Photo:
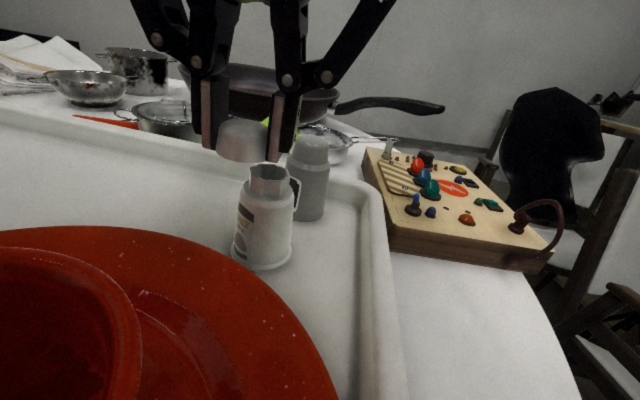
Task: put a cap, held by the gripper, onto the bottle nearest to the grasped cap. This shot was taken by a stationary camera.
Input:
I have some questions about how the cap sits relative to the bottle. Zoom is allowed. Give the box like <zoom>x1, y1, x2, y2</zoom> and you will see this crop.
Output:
<zoom>160, 80, 320, 240</zoom>
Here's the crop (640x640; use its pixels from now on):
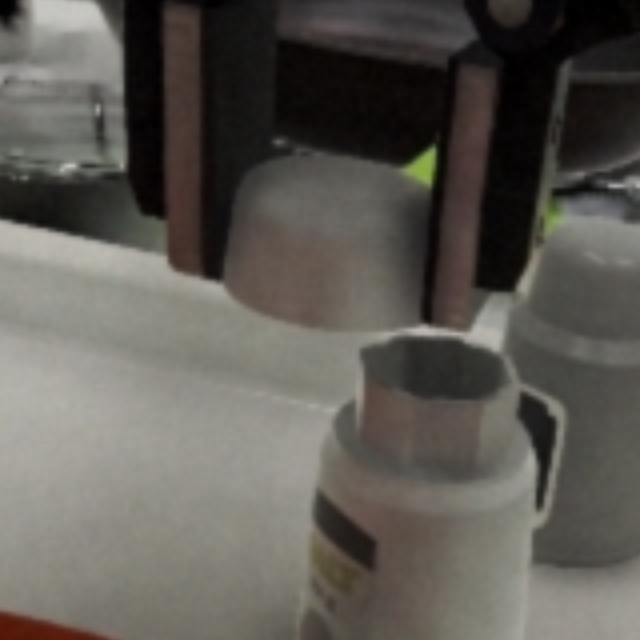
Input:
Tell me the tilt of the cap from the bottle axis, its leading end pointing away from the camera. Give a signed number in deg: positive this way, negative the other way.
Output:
-1
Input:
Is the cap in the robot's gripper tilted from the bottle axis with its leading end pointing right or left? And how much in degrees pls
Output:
0°
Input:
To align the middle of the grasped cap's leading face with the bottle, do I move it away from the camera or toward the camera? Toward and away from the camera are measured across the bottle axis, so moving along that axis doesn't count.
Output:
Away
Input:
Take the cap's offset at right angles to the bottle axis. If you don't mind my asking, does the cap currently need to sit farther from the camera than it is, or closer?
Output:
farther
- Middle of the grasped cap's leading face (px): (339, 287)
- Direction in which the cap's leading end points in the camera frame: [-0.19, 0.86, 0.48]
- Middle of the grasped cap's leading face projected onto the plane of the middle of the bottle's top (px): (334, 374)
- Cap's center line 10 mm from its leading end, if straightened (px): (343, 222)
